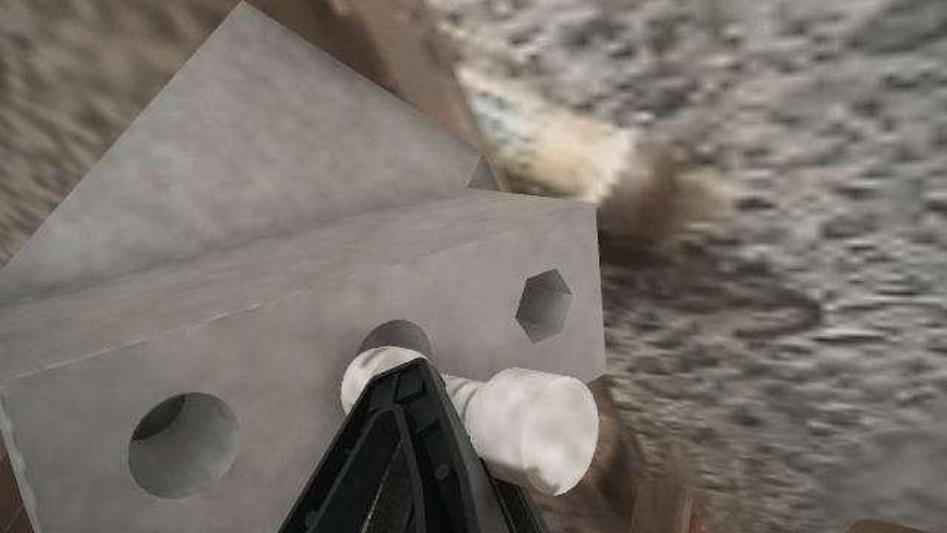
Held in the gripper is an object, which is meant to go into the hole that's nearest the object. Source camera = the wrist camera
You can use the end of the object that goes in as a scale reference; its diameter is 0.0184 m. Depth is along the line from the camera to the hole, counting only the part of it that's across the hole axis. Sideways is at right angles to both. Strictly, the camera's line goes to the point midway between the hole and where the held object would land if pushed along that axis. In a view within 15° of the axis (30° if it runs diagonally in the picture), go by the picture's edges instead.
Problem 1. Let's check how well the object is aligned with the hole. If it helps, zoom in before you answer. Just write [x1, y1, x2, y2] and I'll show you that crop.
[200, 123, 610, 533]
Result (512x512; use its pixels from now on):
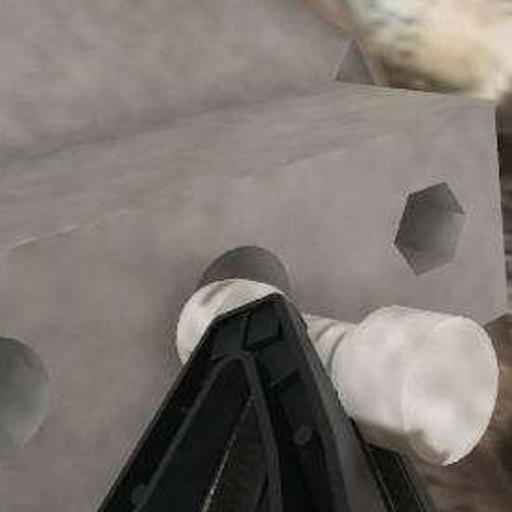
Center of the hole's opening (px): x=242, y=302
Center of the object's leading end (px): x=217, y=330
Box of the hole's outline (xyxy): [191, 245, 290, 358]
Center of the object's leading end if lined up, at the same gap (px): x=251, y=306
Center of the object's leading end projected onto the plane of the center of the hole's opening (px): x=209, y=326
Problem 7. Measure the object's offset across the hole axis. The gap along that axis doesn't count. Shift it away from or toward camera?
Away
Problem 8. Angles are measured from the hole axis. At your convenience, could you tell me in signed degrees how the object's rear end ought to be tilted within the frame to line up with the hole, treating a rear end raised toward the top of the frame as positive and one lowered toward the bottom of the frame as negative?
-8°
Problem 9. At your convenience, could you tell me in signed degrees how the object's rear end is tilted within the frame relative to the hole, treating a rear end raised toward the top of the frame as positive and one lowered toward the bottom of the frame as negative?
+8°
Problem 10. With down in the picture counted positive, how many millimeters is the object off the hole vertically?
6.2 mm
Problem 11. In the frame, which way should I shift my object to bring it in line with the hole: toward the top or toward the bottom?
top
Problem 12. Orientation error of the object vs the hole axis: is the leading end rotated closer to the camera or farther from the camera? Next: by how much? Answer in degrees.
1 degree closer
